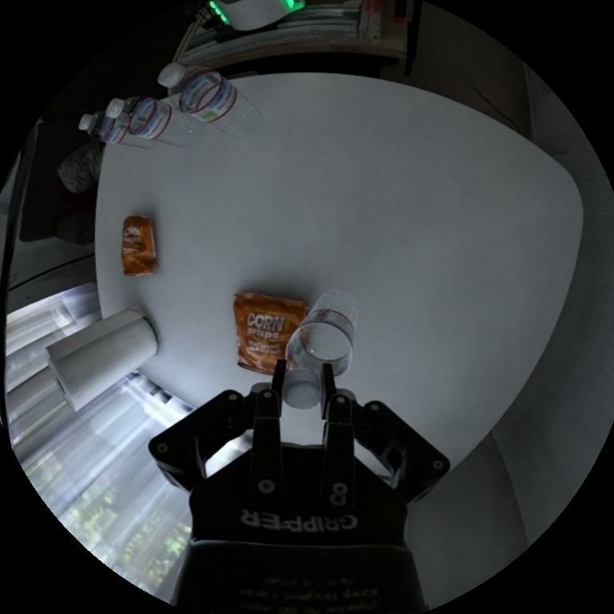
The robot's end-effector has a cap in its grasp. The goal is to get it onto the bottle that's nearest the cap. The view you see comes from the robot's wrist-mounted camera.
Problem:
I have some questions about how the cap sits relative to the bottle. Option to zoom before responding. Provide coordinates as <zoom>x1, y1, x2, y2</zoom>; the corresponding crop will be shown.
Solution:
<zoom>250, 290, 370, 410</zoom>
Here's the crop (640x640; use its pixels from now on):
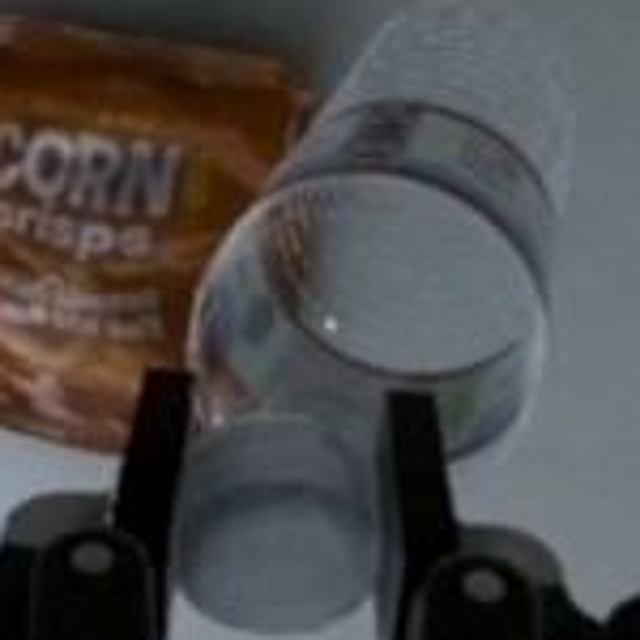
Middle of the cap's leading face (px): [276, 496]
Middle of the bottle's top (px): [317, 461]
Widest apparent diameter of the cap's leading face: 209 px
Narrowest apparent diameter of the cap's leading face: 161 px
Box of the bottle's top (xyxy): [226, 382, 411, 534]
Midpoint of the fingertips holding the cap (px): [282, 435]
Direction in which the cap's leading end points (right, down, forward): [-0.02, -0.33, 0.94]
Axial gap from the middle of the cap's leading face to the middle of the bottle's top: 0.0234 m
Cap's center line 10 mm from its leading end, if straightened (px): [255, 541]
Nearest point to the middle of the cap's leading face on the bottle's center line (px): [277, 555]
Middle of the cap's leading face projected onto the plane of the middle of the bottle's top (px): [317, 404]
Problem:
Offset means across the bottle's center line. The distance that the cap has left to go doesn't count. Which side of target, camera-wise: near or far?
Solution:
Near.
